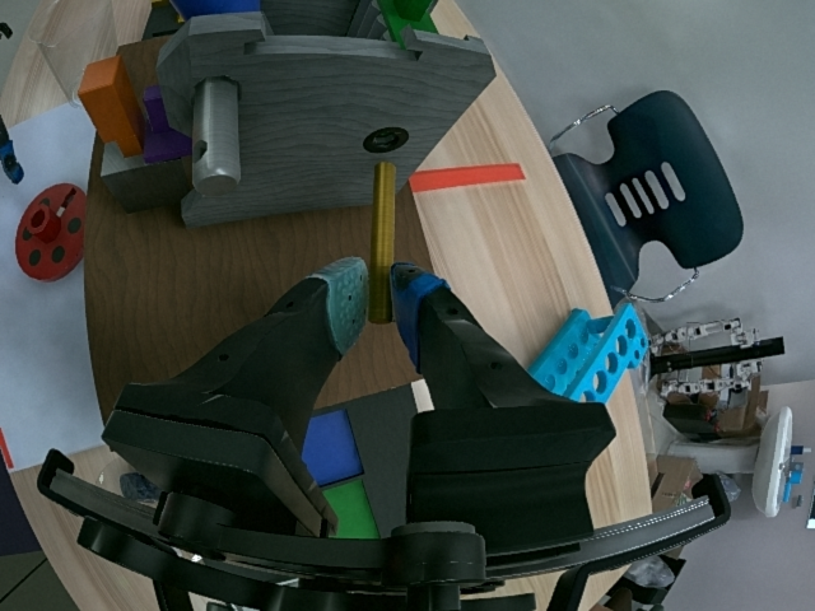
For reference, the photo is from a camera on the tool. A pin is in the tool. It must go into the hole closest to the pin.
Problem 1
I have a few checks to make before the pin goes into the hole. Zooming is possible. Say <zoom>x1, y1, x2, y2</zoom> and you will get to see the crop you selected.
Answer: <zoom>300, 90, 460, 250</zoom>
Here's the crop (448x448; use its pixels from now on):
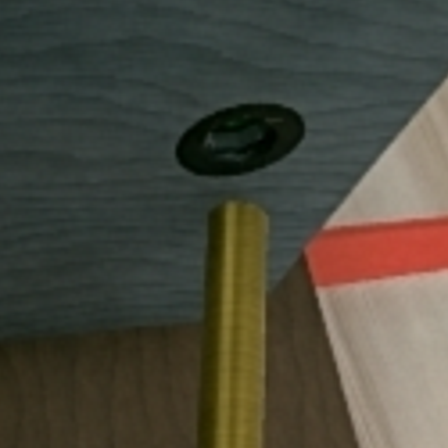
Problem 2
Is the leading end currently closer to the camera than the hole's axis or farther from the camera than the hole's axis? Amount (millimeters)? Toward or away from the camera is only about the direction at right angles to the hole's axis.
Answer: farther, 3.8 mm
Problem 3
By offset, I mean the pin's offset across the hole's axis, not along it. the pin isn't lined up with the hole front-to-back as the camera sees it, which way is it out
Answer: back, away from the camera
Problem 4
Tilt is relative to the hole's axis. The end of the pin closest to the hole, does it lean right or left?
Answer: It leans right.
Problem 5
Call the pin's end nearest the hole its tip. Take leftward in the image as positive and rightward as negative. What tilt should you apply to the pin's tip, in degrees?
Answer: 12°
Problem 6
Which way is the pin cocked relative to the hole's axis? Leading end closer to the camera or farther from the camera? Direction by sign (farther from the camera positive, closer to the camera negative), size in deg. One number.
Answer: 8
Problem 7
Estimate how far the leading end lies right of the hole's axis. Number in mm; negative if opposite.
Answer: -2.8
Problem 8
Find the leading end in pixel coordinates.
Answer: [237, 215]
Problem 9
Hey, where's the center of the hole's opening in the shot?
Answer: [240, 140]
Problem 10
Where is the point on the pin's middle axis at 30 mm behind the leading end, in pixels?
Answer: [230, 416]
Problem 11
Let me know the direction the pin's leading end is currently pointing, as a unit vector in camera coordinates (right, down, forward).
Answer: [0.00, -0.98, 0.22]
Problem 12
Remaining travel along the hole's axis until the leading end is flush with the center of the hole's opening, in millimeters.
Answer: 9.3 mm
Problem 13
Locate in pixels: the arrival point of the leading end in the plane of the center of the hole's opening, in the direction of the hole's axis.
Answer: [224, 159]
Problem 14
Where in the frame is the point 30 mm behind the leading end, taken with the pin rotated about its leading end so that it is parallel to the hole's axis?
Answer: [286, 419]
